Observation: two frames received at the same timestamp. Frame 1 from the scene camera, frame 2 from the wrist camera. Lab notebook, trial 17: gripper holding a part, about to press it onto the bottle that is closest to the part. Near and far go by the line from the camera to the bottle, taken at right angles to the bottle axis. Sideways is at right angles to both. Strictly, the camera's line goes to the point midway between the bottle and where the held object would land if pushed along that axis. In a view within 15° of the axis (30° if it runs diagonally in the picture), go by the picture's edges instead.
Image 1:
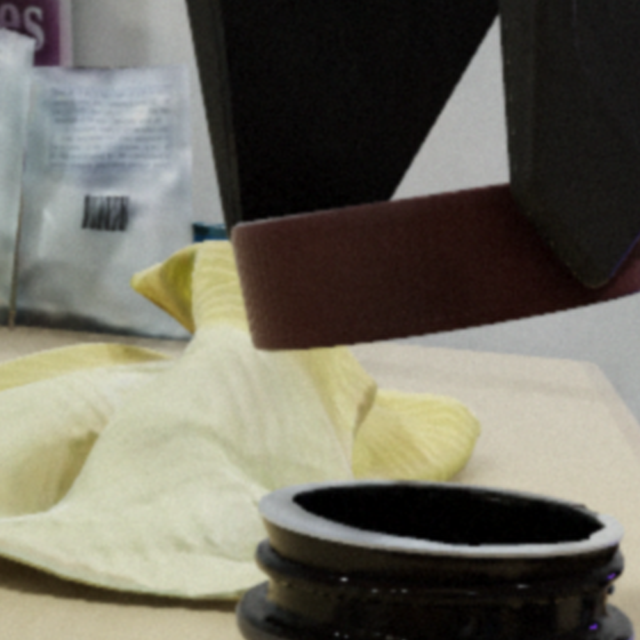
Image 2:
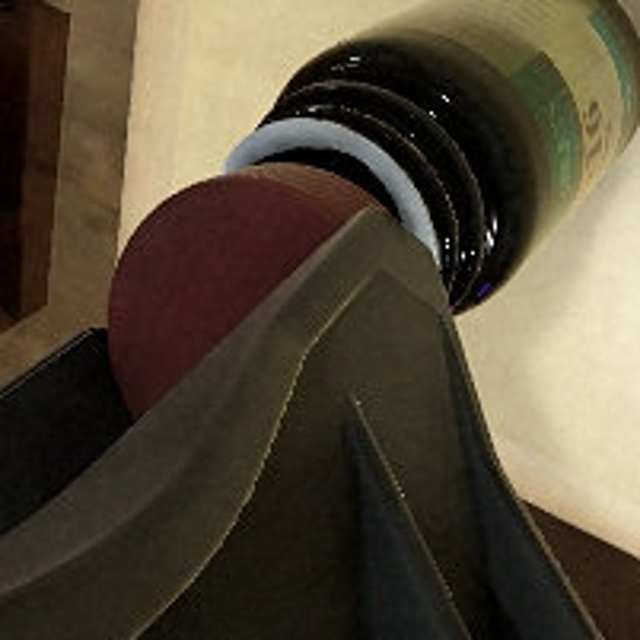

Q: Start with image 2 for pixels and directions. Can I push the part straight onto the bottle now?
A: Not yet. Swing the part's tail end 8 deg toward the bottom of the picture and 12 deg further from the camera, pivoting on its leading end. Shift the part 5.9 mm toward the top of the picture and 3.3 mm further from the camera. Then slide it straight on.
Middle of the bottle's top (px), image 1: (445, 511)
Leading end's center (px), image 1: (458, 314)
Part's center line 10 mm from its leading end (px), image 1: (437, 210)
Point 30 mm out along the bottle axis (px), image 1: (460, 197)
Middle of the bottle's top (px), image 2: (318, 243)
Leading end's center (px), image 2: (289, 324)
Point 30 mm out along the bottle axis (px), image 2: (194, 341)
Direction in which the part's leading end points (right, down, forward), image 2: [0.45, -0.16, 0.88]
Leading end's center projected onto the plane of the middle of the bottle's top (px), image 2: (360, 263)
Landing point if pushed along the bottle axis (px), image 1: (449, 499)
